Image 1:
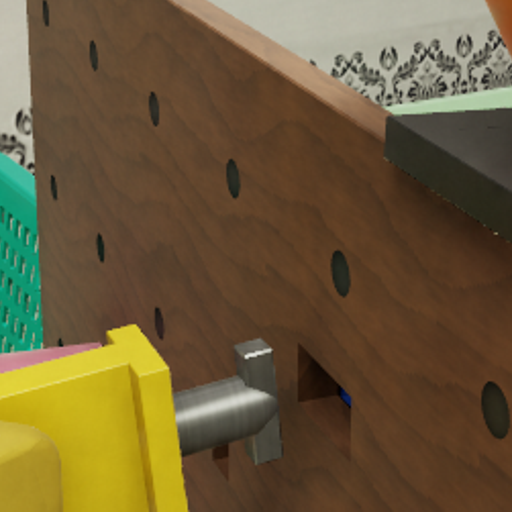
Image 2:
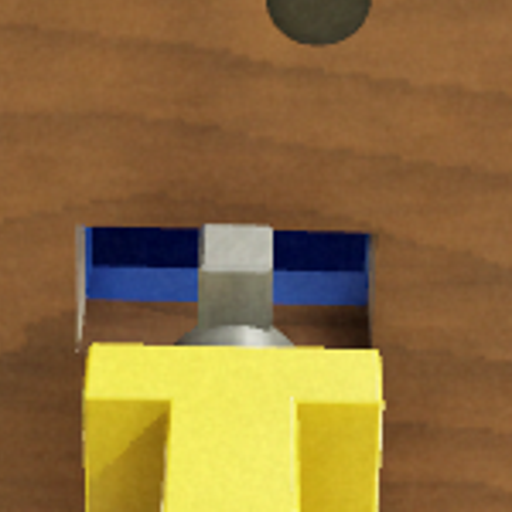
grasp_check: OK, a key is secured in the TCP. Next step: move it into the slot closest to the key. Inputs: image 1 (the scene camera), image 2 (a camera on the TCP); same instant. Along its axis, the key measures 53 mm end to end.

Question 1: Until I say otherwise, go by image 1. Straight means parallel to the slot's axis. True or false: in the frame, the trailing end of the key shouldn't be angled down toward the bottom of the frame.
True

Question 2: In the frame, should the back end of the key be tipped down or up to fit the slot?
up

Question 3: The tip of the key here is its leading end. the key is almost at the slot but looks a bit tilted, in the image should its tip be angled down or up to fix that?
its tip should be angled down.

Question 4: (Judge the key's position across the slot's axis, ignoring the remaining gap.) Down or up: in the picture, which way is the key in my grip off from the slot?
up

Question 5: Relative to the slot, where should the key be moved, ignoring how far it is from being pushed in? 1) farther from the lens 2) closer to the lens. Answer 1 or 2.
1

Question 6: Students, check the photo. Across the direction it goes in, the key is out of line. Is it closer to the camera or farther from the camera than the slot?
Closer

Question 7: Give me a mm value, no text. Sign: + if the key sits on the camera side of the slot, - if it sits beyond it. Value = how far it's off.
2

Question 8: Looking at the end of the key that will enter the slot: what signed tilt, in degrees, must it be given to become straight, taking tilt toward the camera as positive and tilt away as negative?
-3°
